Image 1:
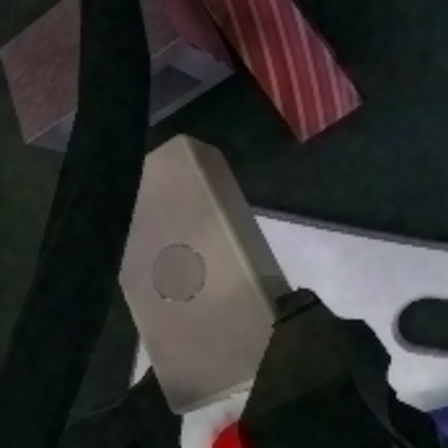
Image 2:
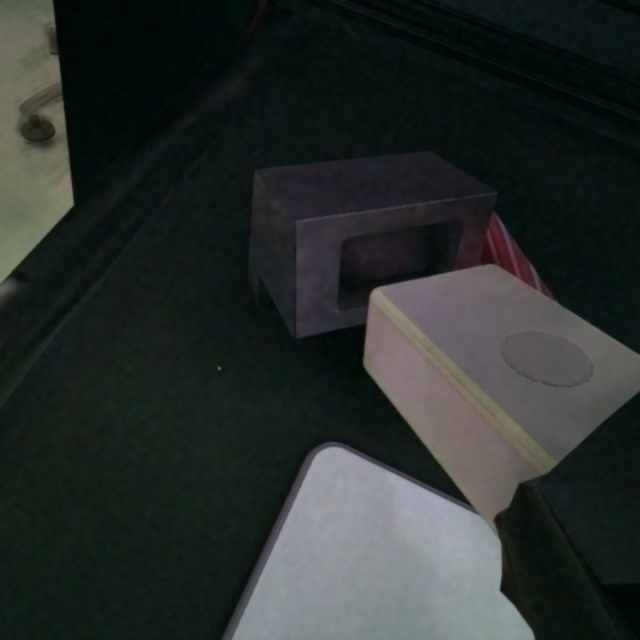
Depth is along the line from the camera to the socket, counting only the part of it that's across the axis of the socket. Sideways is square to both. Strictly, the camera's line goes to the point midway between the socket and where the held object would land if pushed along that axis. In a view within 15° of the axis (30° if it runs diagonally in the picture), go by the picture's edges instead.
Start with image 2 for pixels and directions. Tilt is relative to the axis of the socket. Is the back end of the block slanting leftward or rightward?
It slants rightward.
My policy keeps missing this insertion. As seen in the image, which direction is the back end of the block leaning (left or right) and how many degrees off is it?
Right, 4 degrees
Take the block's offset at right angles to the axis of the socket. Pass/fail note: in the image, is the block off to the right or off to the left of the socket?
Off to the left
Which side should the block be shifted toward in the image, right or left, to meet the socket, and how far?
Right, 3.4 mm
